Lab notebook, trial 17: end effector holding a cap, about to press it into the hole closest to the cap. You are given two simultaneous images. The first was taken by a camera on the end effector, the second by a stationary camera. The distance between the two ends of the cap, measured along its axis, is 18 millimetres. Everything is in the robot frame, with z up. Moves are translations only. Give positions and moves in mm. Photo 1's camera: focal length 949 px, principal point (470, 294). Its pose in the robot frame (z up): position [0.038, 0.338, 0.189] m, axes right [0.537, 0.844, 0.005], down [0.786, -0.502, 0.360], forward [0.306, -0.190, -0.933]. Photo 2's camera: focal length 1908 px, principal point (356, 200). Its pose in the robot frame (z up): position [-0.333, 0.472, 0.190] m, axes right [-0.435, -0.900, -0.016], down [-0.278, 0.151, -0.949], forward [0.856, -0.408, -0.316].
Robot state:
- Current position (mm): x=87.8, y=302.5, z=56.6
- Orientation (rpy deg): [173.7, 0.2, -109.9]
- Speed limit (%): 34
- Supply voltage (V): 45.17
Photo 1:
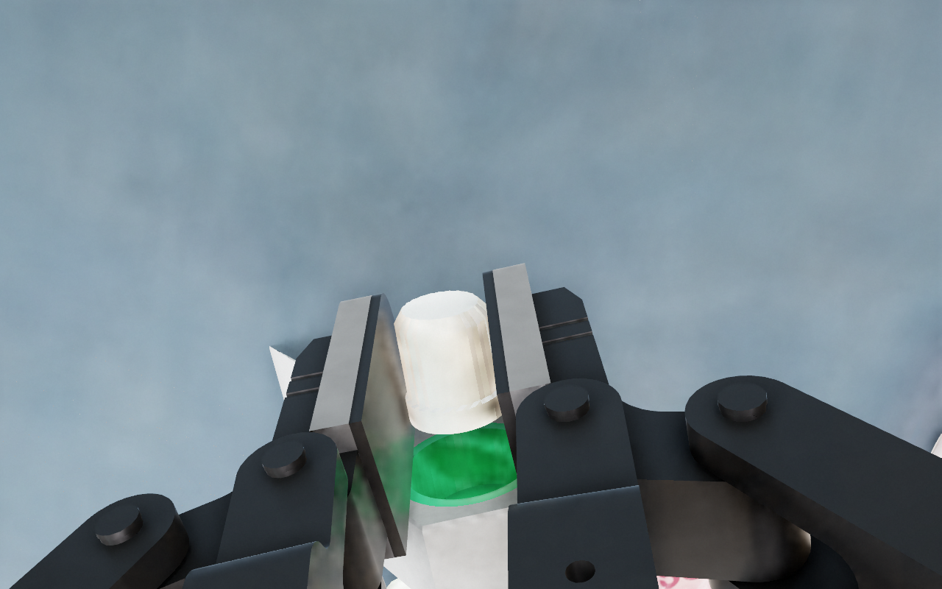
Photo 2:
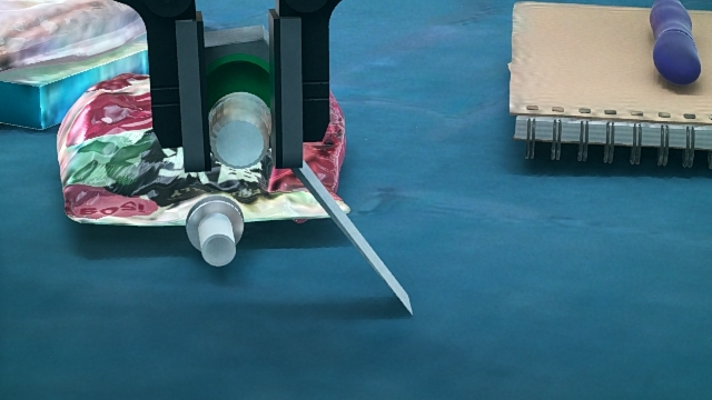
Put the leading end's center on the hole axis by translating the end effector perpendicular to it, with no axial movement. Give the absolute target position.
x=87.9, y=302.7, z=60.8
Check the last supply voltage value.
45.17 V
